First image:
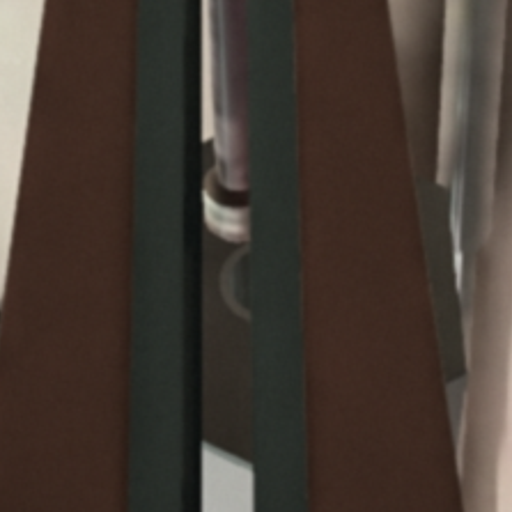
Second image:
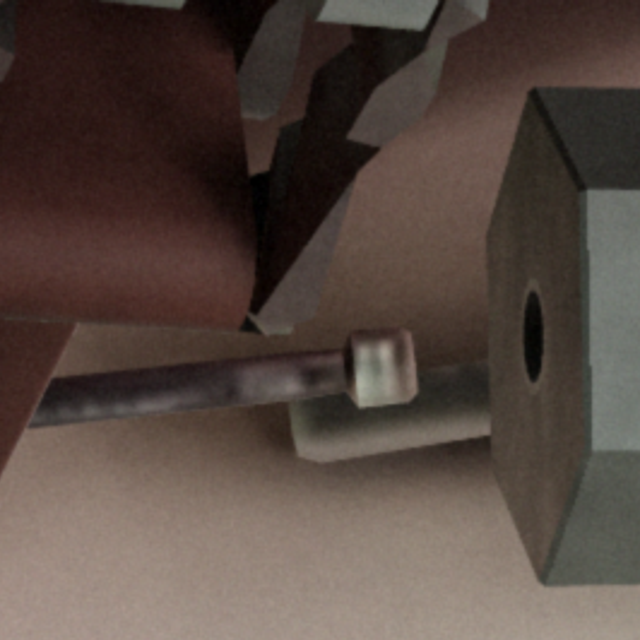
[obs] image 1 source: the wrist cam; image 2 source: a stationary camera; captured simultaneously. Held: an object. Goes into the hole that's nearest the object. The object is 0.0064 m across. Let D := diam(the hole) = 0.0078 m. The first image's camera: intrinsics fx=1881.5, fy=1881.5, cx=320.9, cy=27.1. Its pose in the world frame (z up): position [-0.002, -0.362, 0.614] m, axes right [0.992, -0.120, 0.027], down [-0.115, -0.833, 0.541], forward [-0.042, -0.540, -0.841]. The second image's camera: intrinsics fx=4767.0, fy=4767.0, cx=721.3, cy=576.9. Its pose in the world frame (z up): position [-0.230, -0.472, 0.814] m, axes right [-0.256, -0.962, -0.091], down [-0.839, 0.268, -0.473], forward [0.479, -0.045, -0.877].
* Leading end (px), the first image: (239, 222)
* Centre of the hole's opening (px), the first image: (270, 280)
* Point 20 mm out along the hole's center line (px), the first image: (266, 160)
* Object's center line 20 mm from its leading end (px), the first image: (233, 56)
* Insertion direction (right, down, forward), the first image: [-0.01, 0.64, 0.77]
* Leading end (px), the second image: (413, 362)
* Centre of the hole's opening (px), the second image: (533, 336)
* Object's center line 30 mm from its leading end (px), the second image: (51, 402)
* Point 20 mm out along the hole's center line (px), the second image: (297, 337)
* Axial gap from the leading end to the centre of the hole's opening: 10.5 mm
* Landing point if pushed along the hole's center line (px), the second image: (537, 362)
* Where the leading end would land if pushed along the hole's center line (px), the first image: (242, 282)
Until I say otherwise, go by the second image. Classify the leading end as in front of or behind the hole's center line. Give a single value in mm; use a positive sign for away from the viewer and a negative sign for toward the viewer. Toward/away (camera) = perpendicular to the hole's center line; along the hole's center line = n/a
-1.5
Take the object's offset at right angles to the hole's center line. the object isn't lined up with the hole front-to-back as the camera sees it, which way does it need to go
back, away from the camera
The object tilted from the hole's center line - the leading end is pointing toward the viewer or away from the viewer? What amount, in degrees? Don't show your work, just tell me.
Toward, 9 deg
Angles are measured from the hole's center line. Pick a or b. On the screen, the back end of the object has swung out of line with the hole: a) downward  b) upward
a
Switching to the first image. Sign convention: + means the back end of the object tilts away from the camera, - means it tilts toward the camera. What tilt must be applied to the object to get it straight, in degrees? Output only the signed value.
-11
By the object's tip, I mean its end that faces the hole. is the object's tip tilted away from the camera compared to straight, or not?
no
